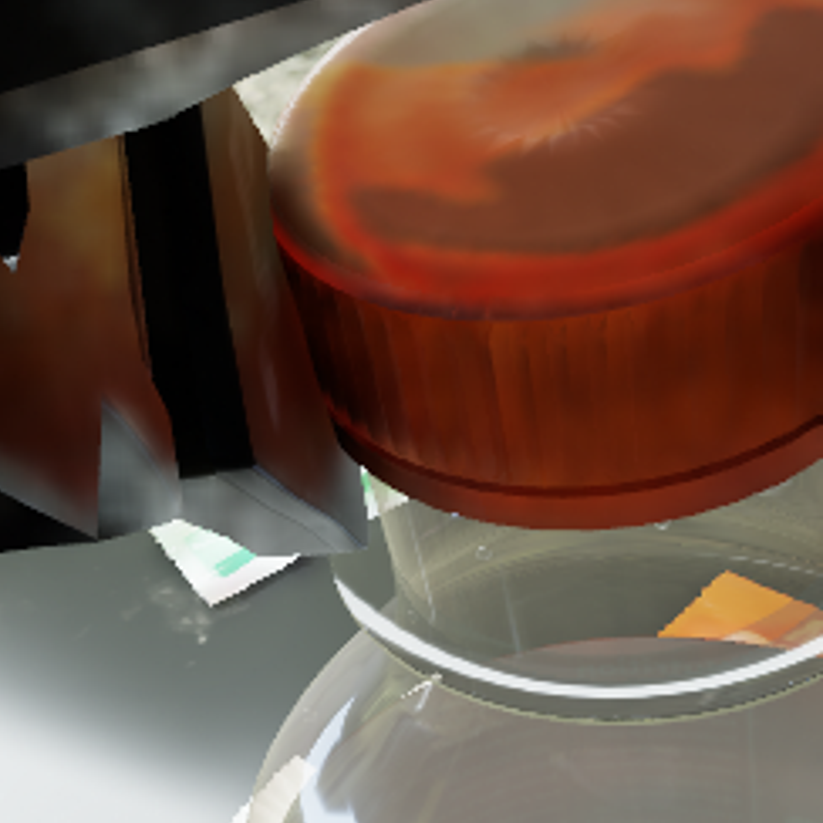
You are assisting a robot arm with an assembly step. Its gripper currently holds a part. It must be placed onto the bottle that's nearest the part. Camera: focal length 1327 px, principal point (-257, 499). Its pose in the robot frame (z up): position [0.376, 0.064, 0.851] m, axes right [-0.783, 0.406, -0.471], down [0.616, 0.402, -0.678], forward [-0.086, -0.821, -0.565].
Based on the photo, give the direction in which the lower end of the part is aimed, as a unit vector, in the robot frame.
[-0.07, -0.10, -0.99]
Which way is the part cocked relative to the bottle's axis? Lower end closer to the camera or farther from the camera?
farther
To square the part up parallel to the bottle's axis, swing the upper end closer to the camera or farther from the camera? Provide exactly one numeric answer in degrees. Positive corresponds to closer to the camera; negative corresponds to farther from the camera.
-6.7
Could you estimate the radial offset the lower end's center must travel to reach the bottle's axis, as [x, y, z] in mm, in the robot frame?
[0.4, -0.3, 0.0]
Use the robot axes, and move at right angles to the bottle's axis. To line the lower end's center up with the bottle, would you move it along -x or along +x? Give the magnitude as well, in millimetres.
0 mm
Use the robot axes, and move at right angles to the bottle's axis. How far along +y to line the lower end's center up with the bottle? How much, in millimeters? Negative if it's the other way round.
0
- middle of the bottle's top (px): (598, 498)
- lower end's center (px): (580, 322)
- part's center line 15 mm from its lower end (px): (558, 122)
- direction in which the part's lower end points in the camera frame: [0.48, 0.59, 0.65]
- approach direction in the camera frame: [0.47, 0.68, 0.56]
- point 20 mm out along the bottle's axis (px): (559, 256)
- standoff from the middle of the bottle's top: 15 mm
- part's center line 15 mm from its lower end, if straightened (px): (547, 103)
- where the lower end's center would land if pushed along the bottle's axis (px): (607, 496)
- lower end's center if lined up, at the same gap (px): (570, 325)
